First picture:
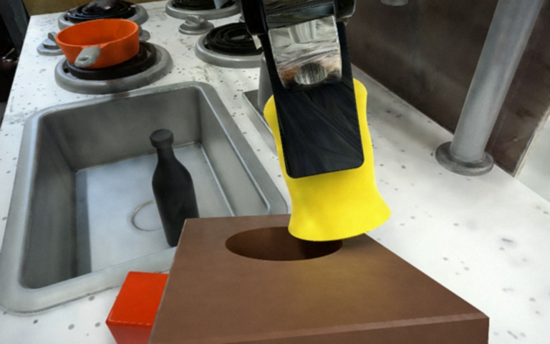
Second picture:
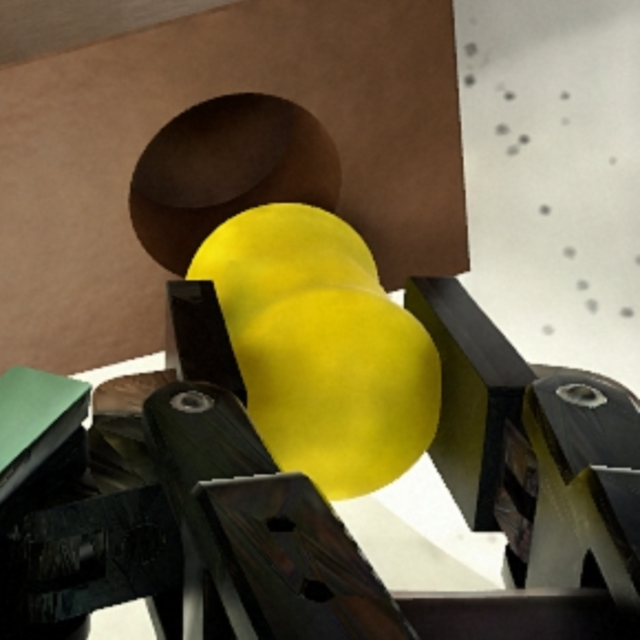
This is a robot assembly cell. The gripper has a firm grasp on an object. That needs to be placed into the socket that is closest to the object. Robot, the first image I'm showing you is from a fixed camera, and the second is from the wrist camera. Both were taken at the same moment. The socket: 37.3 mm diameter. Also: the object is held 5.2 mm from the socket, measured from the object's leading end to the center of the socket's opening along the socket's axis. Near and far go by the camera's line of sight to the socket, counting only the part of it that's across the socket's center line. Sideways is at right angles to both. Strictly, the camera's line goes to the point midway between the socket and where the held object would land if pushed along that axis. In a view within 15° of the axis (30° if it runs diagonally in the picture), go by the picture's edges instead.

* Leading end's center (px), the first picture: (338, 219)
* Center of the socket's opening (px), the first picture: (283, 241)
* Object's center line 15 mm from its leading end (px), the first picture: (329, 177)
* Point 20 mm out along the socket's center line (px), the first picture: (283, 179)
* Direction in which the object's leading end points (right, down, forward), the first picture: [0.23, 0.95, 0.20]
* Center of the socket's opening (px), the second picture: (235, 193)
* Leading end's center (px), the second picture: (280, 295)
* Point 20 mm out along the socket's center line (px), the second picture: (265, 252)
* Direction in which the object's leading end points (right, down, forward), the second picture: [0.01, -0.29, 0.96]
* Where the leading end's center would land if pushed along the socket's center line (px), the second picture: (272, 279)
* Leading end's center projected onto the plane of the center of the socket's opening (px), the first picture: (338, 235)
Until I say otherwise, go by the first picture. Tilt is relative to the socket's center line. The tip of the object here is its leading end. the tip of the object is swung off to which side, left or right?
right
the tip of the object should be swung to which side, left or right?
left
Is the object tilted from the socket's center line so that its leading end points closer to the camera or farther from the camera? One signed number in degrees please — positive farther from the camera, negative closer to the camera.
7
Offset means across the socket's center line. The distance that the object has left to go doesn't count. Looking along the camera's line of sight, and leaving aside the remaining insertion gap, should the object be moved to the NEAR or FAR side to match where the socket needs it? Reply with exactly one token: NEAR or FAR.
NEAR
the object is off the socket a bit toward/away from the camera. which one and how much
away, 8.5 mm
